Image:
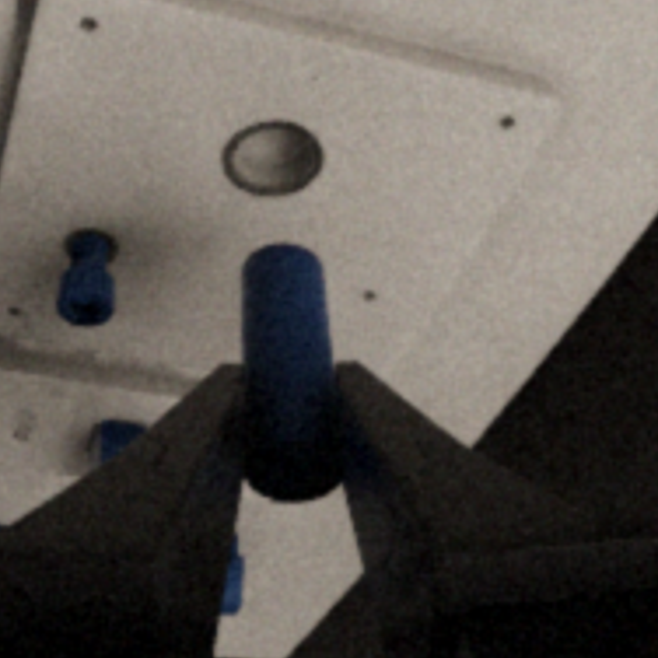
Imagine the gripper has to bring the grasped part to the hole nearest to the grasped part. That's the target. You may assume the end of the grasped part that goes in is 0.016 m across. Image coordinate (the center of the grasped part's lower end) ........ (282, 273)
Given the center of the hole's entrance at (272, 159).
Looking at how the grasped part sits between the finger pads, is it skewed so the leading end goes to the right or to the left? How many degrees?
left, 1°
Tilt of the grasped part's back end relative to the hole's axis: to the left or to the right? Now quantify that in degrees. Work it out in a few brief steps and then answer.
Leading end at (282, 273)
30 mm back along its center line: (288, 387)
If it were straight, that would be at (293, 402)
The difference has a component of 3.6 px to the left
At about 5.8 px/mm, that's 3.6 / 5.8 = 0.6 mm
Its back end leans asin(0.6 / 30) = 1° that way, so its leading end points to the right
Answer: left, 1°
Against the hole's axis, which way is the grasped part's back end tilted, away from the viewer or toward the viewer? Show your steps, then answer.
Leading end at (282, 273)
30 mm back along its center line: (288, 387)
If it were straight, that would be at (293, 402)
The difference has a component of 13.7 px toward the viewer
At about 3.25 px/mm, that's 13.7 / 3.25 = 4.2 mm
Its back end leans asin(4.2 / 30) = 8° that way, so its leading end points away from the viewer
Answer: toward
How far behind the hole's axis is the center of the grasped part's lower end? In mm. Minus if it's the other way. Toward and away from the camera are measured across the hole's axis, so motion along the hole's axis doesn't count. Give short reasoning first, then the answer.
Leading end at (282, 273), hole at (272, 159)
Gap along the axis ≈ 32.5 mm
Pushed straight in, it lands at (273, 158)
Its miss has a component of 1.1 px toward the viewer
Scale that way ≈ 3.43 px/mm
Offset = 1.1 / 3.43 = 0.3 mm
Answer: -0.3
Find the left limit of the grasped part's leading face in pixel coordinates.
(240, 275)
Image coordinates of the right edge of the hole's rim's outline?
(312, 156)
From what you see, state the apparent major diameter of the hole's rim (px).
79 px
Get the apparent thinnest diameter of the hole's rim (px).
58 px
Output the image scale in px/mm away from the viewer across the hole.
3.4
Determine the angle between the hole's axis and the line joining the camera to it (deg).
43°
